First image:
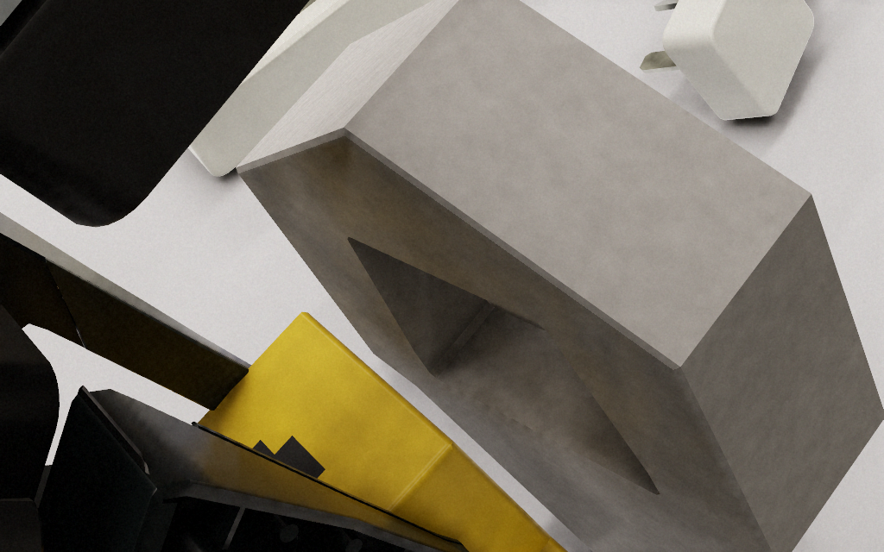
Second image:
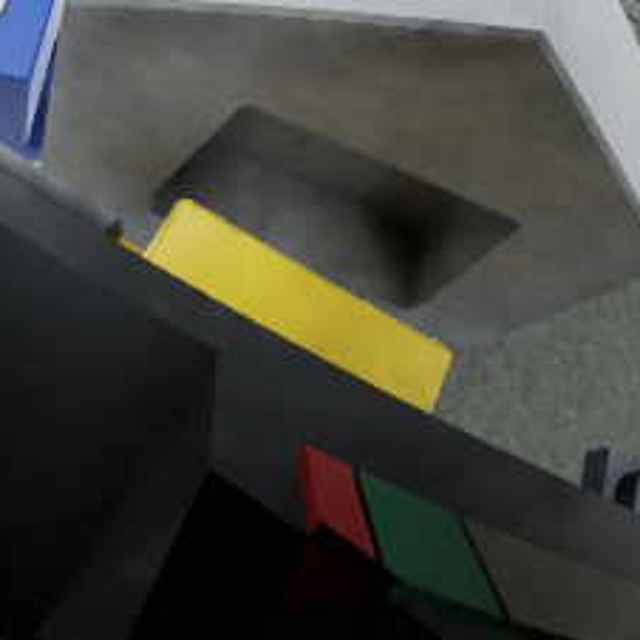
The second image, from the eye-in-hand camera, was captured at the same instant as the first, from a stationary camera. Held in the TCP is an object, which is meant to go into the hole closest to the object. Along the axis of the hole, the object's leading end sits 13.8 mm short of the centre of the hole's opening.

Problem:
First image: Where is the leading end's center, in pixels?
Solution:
(437, 432)

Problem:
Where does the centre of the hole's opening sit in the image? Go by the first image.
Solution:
(491, 360)

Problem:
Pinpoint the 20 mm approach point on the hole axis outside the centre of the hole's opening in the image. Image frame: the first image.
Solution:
(416, 453)

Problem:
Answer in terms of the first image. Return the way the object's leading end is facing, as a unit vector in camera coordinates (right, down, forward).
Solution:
[0.68, -0.73, 0.10]

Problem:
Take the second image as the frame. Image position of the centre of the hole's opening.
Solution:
(329, 223)

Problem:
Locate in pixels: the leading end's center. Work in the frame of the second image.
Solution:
(277, 301)

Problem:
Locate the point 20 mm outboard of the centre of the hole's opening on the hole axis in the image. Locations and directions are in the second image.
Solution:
(300, 338)

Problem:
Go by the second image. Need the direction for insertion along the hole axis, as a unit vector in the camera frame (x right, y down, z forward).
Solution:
[0.23, -0.83, 0.51]

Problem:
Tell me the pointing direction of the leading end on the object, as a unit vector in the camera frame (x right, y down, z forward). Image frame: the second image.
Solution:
[0.41, -0.79, 0.45]

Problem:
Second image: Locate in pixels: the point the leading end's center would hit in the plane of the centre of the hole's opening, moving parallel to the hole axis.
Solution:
(297, 226)

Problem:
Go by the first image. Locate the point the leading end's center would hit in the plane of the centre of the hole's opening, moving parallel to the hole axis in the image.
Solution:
(487, 370)

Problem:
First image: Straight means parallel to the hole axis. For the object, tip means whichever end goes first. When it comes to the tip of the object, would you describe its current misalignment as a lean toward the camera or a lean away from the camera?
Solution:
Toward

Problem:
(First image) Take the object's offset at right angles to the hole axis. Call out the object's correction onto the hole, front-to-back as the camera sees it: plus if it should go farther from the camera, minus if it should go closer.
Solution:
-6 mm

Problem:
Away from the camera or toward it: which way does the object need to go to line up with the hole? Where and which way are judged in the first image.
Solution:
toward

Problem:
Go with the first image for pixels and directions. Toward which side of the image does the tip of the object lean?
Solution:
Right
